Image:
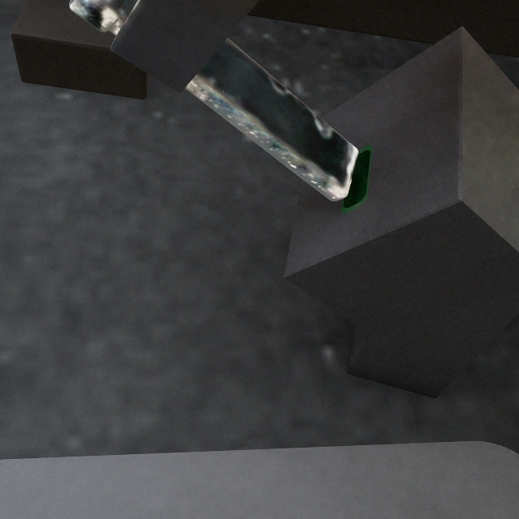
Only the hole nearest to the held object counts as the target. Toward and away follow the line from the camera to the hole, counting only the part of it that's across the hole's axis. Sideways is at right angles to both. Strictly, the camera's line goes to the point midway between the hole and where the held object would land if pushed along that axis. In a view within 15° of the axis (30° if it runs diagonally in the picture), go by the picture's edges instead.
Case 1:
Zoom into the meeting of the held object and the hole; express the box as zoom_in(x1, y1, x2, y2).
zoom_in(150, 0, 420, 270)
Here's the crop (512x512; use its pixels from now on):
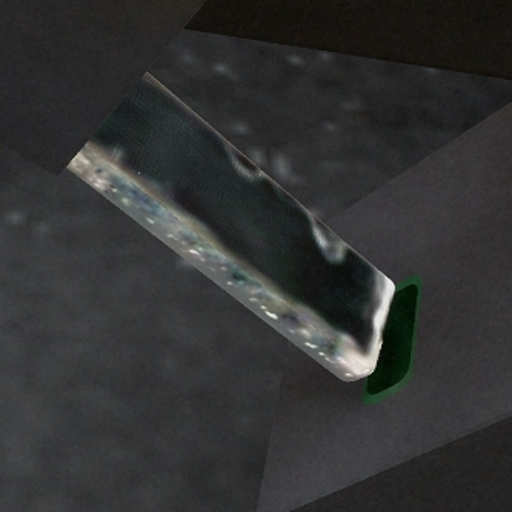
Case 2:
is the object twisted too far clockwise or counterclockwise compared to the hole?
clockwise
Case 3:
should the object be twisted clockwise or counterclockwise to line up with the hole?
counterclockwise
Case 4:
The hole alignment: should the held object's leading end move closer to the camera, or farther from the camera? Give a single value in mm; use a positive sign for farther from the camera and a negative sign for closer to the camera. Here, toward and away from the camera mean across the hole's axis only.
-1
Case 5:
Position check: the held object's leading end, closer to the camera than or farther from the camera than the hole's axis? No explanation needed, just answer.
farther
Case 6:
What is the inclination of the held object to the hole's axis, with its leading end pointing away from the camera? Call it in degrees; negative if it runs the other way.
-1
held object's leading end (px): (375, 336)
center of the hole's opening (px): (392, 338)
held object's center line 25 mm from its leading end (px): (277, 257)
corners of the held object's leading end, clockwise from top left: (373, 298), (402, 285), (378, 377), (348, 388)
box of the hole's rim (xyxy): [366, 284, 417, 394]
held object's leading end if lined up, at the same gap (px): (384, 332)
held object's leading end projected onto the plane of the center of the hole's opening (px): (383, 343)
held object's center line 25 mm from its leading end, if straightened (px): (278, 257)
